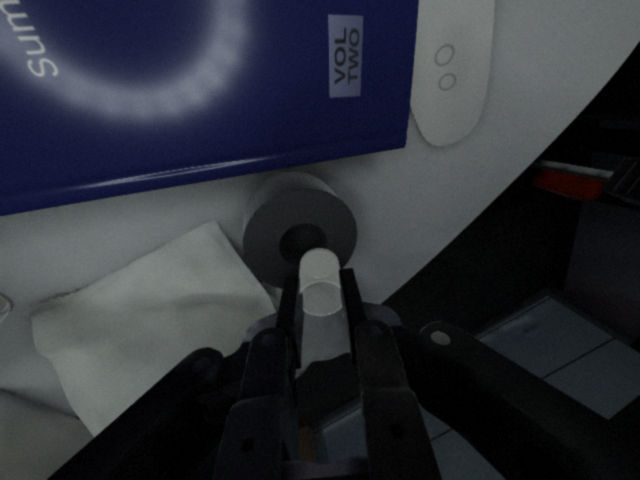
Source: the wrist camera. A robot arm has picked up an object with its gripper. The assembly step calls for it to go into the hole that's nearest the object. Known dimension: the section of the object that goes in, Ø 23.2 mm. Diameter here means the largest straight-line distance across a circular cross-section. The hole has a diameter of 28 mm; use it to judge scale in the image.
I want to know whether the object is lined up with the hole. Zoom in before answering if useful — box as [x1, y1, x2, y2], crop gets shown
[250, 170, 380, 300]
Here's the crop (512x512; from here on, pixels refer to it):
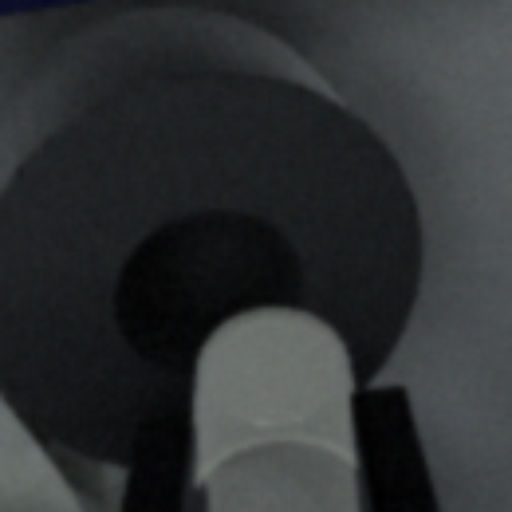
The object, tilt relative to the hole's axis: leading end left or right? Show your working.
Leading end at x=273, y=368
20 mm back along its center line: x=278, y=459
If it were straight, that would be at x=311, y=453
The difference has a component of 32.4 px left
At about 7.64 px/mm, that's 32.4 / 7.64 = 4.2 mm
Its back end leans asin(4.2 / 20) = 12° that way, so its leading end points right
=> right
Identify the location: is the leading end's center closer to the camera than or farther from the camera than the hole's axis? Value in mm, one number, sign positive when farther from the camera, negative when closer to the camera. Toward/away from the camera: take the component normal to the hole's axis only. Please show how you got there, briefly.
Leading end at x=273, y=368, hole at x=210, y=296
Gap along the axis ≈ 5.4 mm
Pushed straight in, it lands at x=264, y=348
Its miss has a component of 68.8 px farther from the camera
Scale that way ≈ 5.48 px/mm
Offset = 68.8 / 5.48 = 12.6 mm
=> +12.6
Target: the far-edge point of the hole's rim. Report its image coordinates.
x=241, y=366
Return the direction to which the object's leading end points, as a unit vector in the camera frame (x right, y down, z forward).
[-0.04, -0.51, 0.86]
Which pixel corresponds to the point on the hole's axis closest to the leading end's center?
x=218, y=315
